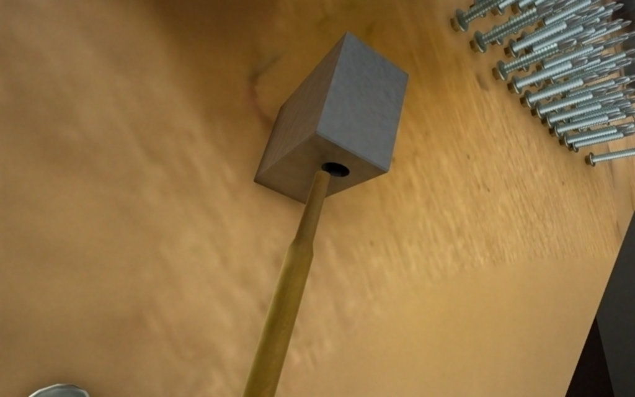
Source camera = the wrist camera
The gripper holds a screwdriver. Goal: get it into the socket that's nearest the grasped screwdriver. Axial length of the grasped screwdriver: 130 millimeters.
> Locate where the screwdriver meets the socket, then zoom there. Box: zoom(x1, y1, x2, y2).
zoom(200, 110, 390, 300)
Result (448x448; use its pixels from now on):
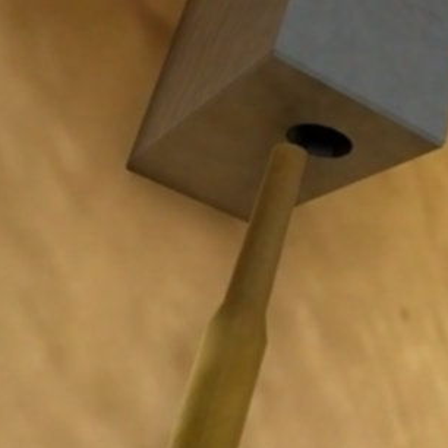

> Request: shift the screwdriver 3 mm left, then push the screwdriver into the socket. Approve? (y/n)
No. That move goes the wrong way. Tilt the screwdriver's back end 5° toward the camera, pivoting on its leading end. Move the screwdriver 3 mm right. Then push it straight in.
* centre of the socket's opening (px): [318, 141]
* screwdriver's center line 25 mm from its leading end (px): [220, 390]
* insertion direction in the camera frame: [0.26, -0.90, 0.35]
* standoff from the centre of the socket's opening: 2 mm
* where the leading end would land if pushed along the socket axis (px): [295, 134]
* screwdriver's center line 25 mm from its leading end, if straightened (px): [222, 389]
